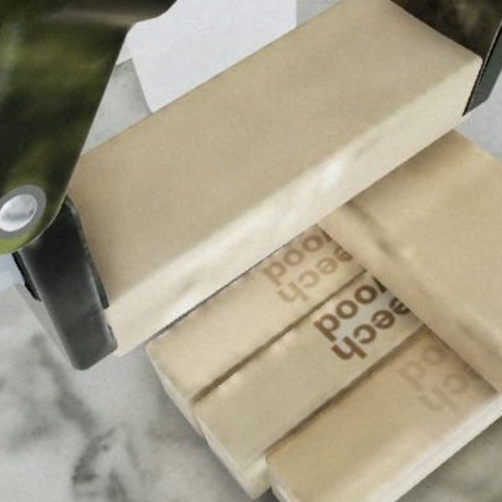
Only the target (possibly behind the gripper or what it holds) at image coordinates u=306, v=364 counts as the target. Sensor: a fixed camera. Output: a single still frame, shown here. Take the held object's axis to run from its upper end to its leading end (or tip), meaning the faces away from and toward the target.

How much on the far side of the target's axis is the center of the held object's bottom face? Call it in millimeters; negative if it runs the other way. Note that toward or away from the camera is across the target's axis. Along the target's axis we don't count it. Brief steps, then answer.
Leading end at [257, 183], target at [306, 364]
Gap along the axis ≈ 23.5 mm
Pushed straight on, it lands at [266, 255]
Its miss has a component of 111.8 px away from the camera
Scale that way ≈ 4.7 px/mm
Offset = 111.8 / 4.7 = 23.8 mm
Answer: +23.8
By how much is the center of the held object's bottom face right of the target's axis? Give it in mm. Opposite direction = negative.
-5.6
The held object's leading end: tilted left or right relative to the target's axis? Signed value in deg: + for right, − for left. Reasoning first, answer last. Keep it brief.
Leading end at [257, 183]
10 mm back along its center line: [259, 142]
If it were straight, that would be at [252, 144]
The difference has a component of 7.6 px right
At about 6.43 px/mm, that's 7.6 / 6.43 = 1.2 mm
Its upper end leans asin(1.2 / 10) = 7° that way, so its leading end points left
Answer: -7
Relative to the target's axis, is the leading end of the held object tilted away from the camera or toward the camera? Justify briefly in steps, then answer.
Leading end at [257, 183]
10 mm back along its center line: [259, 142]
If it were straight, that would be at [252, 144]
The difference has a component of 1.4 px away from the camera
At about 4.84 px/mm, that's 1.4 / 4.84 = 0.3 mm
Its upper end leans asin(0.3 / 10) = 2° that way, so its leading end points toward the camera
Answer: toward
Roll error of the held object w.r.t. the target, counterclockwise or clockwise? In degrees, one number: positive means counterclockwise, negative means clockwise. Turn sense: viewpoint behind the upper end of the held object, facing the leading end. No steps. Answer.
+1
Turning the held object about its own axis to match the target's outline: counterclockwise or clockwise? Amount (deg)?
1 degree clockwise
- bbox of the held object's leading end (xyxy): [33, 45, 471, 360]
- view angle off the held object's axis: 40 degrees
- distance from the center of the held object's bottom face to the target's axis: 24.4 mm
